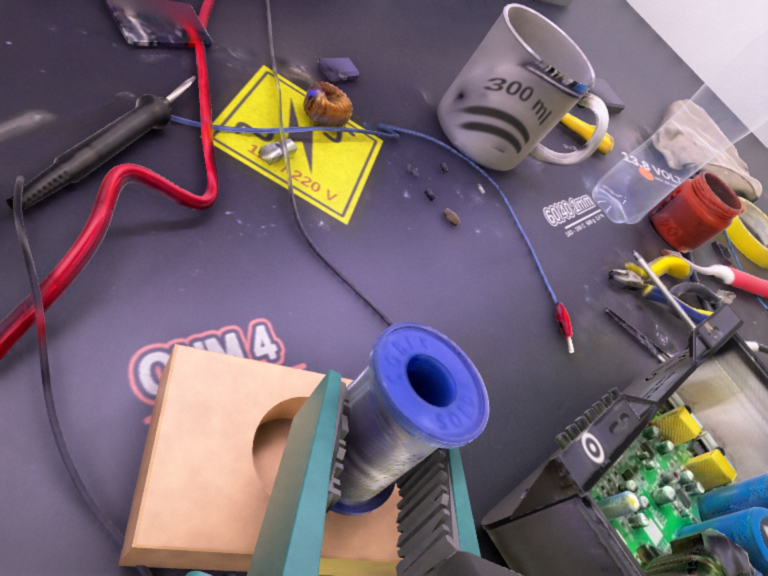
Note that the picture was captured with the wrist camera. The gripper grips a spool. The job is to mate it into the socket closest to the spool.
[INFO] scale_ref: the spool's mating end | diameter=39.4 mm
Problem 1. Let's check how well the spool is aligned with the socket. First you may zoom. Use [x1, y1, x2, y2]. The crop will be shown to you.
[190, 246, 520, 576]
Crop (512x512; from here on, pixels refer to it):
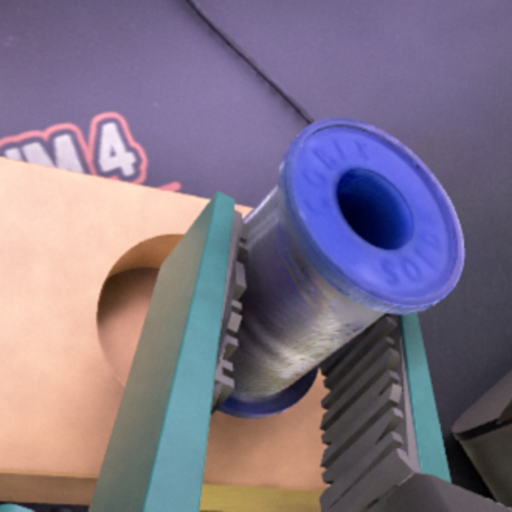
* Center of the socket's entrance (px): (186, 320)
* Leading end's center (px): (239, 329)
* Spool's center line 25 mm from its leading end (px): (298, 275)
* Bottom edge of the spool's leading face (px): (241, 419)
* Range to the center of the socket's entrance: 21.3 cm
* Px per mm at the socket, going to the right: 4.0
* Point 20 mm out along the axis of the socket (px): (221, 290)
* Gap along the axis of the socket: 17.0 mm
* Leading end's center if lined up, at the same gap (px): (215, 295)
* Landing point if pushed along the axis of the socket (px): (209, 352)
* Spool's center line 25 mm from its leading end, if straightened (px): (292, 289)
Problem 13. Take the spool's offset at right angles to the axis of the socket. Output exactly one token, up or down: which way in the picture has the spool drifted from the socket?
down
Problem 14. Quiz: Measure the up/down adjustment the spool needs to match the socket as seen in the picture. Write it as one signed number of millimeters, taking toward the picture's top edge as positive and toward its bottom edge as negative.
+6.7 mm
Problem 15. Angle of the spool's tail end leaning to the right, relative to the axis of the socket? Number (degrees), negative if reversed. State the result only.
4
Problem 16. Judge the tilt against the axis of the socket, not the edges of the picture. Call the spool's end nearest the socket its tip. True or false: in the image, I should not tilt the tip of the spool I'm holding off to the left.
True
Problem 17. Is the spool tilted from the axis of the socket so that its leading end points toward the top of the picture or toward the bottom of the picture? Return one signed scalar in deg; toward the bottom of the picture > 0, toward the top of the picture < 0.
8
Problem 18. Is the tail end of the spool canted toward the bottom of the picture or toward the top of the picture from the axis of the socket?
Up
